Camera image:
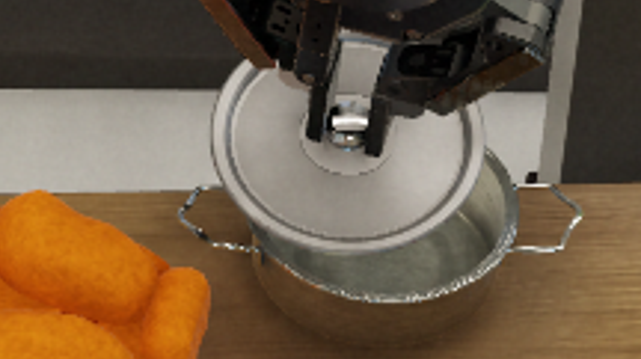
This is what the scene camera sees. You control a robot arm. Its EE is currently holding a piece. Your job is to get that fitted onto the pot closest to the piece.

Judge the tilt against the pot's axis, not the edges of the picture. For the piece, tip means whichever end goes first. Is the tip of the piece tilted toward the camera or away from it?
away
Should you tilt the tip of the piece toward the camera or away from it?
toward
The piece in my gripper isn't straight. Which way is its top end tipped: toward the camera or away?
Toward the camera.
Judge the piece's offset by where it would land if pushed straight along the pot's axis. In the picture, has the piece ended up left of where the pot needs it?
Yes
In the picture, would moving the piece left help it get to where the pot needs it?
No
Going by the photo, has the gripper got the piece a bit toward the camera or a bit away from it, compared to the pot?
A bit away from the camera, 9.4 mm.
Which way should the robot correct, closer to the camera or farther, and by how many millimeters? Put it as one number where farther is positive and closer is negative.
-9.4 mm
